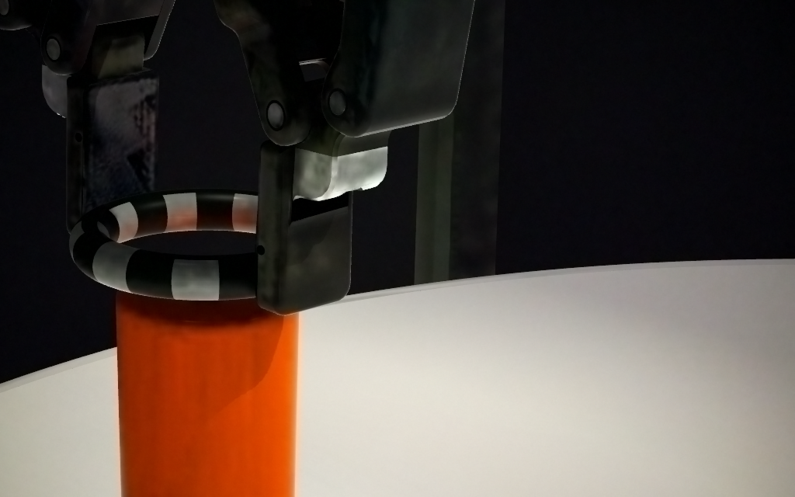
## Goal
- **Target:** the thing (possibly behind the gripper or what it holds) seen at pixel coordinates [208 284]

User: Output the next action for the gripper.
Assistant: Tilt the held ring's upper end 4° to the near side, pivoting on its lower end. Then guide it straight on.

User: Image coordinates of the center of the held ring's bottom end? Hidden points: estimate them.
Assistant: [207, 263]

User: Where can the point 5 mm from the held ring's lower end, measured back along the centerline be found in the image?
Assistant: [207, 241]

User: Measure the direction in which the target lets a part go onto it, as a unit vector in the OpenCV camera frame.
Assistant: [-0.02, 0.93, 0.36]

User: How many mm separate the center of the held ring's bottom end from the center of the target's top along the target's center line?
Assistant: 5.2 mm

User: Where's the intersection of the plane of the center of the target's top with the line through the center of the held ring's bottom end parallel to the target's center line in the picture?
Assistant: [207, 285]
